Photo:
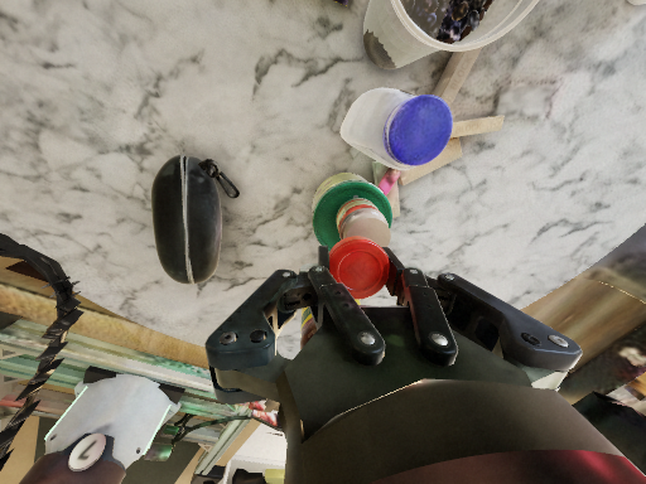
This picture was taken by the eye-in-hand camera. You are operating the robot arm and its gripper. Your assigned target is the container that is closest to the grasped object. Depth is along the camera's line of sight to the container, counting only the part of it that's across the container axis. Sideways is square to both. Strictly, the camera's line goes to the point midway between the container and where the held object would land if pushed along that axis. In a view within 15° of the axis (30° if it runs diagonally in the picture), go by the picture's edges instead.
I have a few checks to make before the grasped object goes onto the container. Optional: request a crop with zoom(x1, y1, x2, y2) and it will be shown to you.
zoom(260, 170, 420, 330)
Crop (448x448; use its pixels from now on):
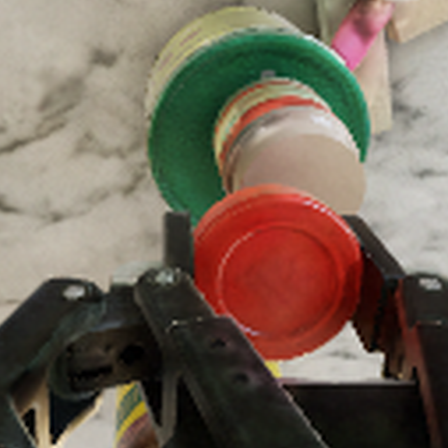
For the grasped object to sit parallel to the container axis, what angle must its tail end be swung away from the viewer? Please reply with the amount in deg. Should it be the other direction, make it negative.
+13
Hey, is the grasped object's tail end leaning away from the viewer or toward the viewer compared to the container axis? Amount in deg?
Toward, 13°
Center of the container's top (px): x=302, y=194
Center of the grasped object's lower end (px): x=267, y=264
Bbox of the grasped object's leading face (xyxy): [185, 184, 348, 338]
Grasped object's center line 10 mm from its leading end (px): x=274, y=277
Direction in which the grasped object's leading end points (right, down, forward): [-0.03, -0.24, 0.97]
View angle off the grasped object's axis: 22°
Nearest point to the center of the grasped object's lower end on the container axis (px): x=329, y=242
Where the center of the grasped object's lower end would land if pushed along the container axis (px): x=249, y=213
